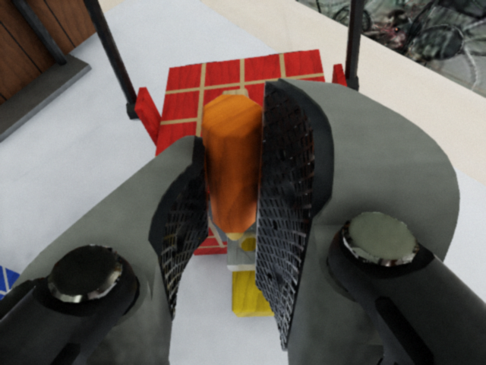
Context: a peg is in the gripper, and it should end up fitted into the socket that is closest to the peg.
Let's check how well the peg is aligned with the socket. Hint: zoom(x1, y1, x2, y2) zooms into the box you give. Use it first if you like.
zoom(180, 190, 280, 290)
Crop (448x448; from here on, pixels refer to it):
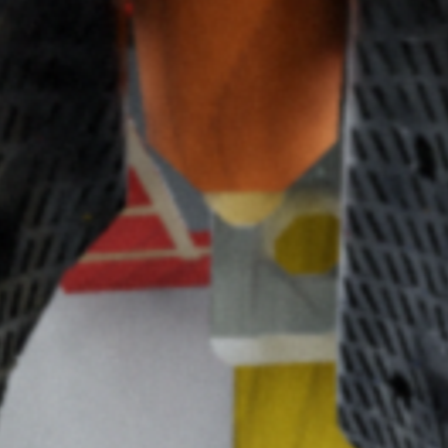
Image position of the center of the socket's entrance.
(306, 227)
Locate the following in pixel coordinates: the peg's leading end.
(244, 209)
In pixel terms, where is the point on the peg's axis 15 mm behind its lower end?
(242, 115)
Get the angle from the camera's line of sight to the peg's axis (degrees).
26
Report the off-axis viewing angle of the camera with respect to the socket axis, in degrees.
23
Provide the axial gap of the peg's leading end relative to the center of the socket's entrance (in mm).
6.0
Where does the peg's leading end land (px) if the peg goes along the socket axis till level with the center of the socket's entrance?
(256, 237)
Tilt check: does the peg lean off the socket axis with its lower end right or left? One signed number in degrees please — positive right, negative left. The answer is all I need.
-10
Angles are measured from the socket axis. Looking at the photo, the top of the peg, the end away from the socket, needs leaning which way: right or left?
left
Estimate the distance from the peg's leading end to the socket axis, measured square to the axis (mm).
4.3
